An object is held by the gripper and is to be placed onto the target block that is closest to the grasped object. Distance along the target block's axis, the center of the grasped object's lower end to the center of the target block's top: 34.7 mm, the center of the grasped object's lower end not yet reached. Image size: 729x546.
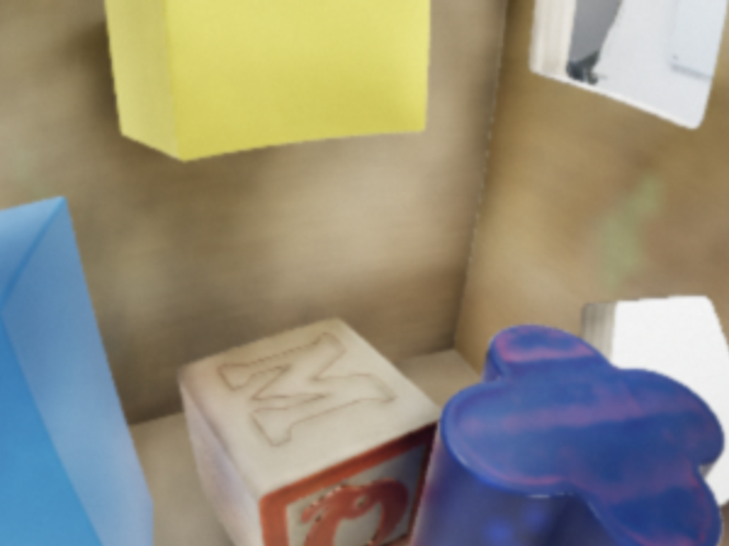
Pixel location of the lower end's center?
(259, 126)
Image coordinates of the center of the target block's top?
(305, 387)
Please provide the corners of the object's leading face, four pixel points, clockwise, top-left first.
(121, 136), (306, 106), (427, 132), (180, 162)
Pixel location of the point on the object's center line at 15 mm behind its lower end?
(253, 15)
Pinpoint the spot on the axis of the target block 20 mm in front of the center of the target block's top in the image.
(304, 261)
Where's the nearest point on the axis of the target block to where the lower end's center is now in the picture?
(304, 145)
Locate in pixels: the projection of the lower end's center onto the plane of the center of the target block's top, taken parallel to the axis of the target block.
(269, 342)
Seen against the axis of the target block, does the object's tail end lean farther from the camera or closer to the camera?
Farther
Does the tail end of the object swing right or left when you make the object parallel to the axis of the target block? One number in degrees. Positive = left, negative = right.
-1
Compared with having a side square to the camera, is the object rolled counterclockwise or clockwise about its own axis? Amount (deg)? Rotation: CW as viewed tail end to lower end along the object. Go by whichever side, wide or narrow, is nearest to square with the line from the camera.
Counterclockwise, 24°
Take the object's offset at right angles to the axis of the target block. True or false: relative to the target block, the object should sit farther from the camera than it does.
False
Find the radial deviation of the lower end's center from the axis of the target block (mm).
12.8 mm
